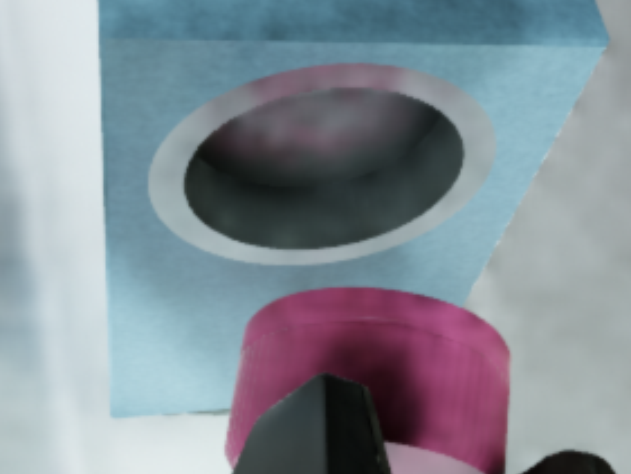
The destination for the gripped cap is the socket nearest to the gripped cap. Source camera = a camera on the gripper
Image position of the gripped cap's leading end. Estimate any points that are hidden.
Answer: [377, 346]

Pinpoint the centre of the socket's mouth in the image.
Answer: [327, 177]

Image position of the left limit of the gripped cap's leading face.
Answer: [246, 338]

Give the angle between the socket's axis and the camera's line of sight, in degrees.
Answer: 56.2

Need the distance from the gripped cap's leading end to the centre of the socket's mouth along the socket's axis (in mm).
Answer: 15

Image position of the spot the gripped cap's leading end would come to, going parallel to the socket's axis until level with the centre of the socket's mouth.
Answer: [357, 234]

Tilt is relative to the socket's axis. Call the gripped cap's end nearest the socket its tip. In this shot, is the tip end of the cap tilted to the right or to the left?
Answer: It's tilted to the right.

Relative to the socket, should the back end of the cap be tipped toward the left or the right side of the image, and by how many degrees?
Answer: Toward the right side, 15.3 degrees

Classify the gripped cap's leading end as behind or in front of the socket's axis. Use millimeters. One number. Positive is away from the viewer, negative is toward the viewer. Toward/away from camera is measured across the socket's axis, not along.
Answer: 14

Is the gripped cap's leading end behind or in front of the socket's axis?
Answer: behind

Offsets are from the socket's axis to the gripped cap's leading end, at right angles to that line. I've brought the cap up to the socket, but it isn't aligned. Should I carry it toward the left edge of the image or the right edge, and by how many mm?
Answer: The left edge, 2 mm
